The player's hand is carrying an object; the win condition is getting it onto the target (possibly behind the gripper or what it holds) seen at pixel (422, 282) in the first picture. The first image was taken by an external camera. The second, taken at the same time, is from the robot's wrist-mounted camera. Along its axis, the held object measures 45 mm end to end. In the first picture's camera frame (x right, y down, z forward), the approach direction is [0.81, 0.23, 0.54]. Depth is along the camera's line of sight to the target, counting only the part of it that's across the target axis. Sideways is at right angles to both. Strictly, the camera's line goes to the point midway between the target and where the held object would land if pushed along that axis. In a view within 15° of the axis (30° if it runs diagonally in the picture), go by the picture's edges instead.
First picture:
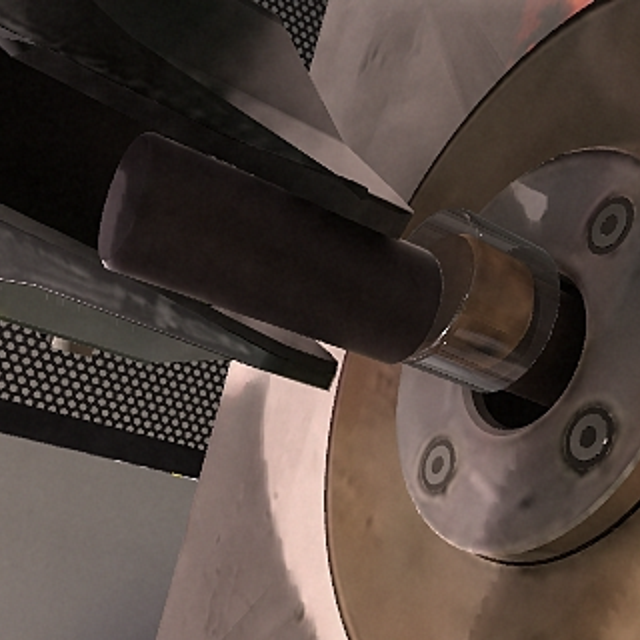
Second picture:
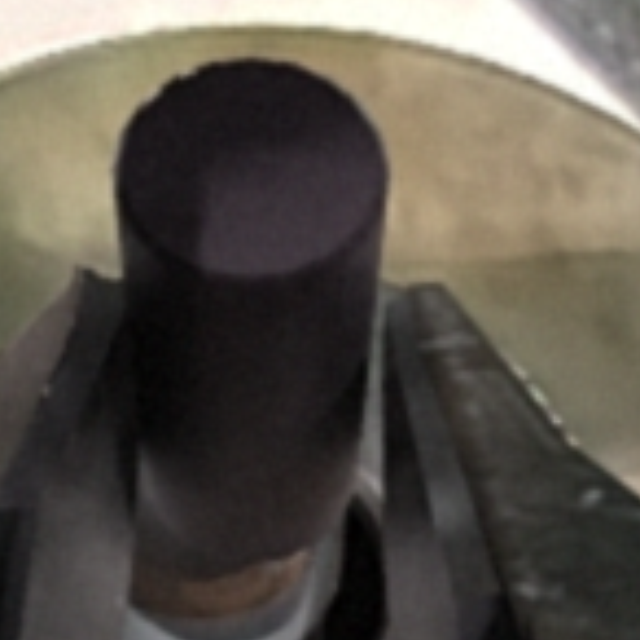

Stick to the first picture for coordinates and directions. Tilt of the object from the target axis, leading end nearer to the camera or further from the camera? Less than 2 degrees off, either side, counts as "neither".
neither
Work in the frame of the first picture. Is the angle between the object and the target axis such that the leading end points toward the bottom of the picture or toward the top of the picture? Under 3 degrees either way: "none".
none
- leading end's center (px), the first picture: (408,308)
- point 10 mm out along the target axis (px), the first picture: (368,259)
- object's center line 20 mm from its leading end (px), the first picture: (293,264)
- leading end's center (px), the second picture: (250,462)
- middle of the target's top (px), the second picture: (198,467)
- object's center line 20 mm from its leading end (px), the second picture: (250,348)
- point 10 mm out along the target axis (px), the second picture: (192,413)
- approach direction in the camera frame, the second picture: [0.02, 0.61, 0.79]
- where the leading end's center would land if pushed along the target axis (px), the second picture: (250,465)
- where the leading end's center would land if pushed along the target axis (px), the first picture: (411,310)
